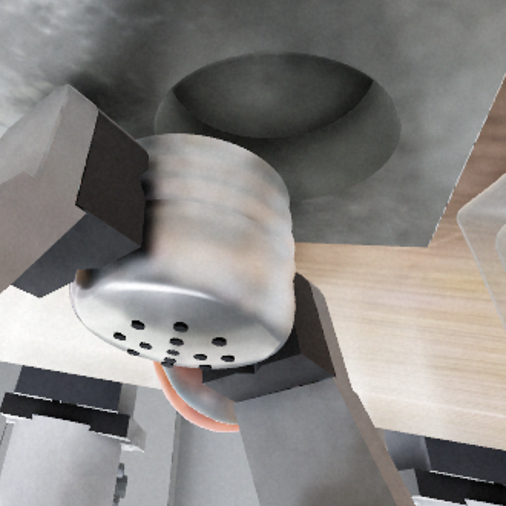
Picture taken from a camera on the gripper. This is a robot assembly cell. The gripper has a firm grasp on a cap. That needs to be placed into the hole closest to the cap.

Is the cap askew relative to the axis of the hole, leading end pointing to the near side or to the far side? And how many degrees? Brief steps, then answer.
If it were straight, the cap would be seen about 61° from end-on
It's seen about 56° from end-on
Its tail end leans 61 - 56 = 5° to the near side, so its leading end points to the far side
Answer: Far side, 5°

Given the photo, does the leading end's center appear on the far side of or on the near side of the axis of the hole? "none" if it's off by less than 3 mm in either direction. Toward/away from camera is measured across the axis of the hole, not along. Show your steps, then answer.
Leading end at (188, 200), hole at (269, 141)
Gap along the axis ≈ 2.2 mm
Pushed straight in, it lands at (190, 188)
Its miss has a component of 53.2 px to the far side
Scale that way ≈ 3.58 px/mm
Offset = 53.2 / 3.58 = 14.9 mm
Answer: Far side

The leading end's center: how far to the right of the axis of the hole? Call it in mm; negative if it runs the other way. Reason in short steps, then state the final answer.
Leading end at (188, 200), hole at (269, 141)
Gap along the axis ≈ 2.2 mm
Pushed straight in, it lands at (190, 188)
Its miss has a component of 76.4 px left
Scale that way ≈ 6.4 px/mm
Offset = 76.4 / 6.4 = 11.9 mm
Answer: -11.9
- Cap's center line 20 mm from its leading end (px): (175, 330)
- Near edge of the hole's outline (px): (283, 51)
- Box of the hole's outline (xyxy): [154, 52, 400, 201]
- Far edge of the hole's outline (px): (259, 200)
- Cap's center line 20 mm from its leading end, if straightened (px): (174, 335)
